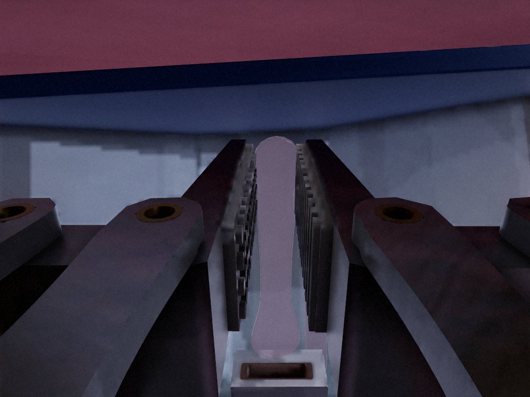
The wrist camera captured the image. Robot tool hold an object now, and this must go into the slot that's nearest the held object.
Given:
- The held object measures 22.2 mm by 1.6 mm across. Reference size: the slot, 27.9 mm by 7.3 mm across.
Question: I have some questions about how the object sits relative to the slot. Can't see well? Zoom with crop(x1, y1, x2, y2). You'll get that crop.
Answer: crop(180, 147, 430, 397)
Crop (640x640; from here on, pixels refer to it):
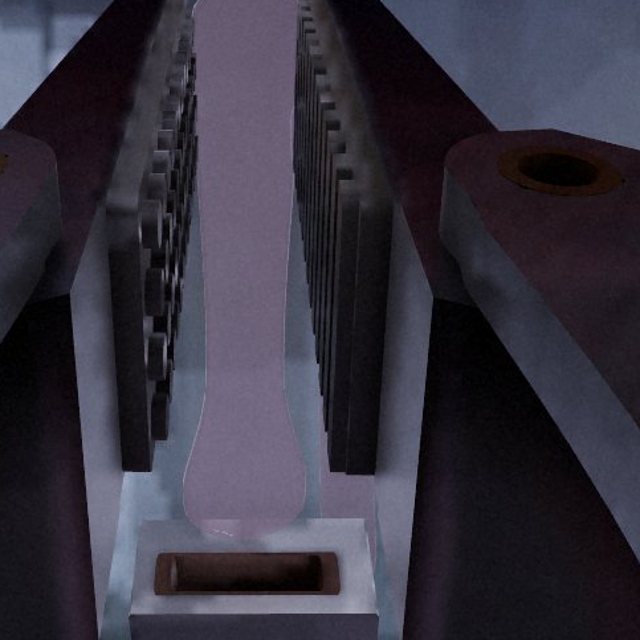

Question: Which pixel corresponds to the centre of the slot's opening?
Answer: (246, 573)

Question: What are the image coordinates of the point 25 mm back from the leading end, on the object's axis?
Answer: (244, 465)

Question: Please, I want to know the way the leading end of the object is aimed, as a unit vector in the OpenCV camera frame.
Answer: [0.02, 0.77, 0.63]

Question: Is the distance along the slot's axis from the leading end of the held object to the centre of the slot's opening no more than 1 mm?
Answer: Yes

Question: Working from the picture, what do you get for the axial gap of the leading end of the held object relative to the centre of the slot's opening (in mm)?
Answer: 0.6

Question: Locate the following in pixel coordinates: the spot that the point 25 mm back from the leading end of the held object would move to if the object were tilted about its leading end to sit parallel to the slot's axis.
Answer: (240, 441)

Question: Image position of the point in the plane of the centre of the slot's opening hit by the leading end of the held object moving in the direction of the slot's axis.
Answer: (244, 538)

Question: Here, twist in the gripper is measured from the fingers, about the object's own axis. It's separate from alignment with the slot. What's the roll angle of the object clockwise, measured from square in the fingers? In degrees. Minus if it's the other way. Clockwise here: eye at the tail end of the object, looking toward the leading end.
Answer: -4

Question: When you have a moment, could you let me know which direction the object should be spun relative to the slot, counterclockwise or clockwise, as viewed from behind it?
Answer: Clockwise

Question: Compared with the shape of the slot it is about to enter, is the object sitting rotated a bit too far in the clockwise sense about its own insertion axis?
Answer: No

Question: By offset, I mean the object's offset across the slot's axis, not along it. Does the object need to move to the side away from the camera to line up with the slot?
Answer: No

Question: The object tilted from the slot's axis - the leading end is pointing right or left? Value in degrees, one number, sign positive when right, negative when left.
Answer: -1

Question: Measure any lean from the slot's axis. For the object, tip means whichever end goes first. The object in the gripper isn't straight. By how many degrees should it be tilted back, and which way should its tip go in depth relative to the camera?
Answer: 12°, tip toward the camera

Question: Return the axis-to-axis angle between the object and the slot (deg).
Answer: 12
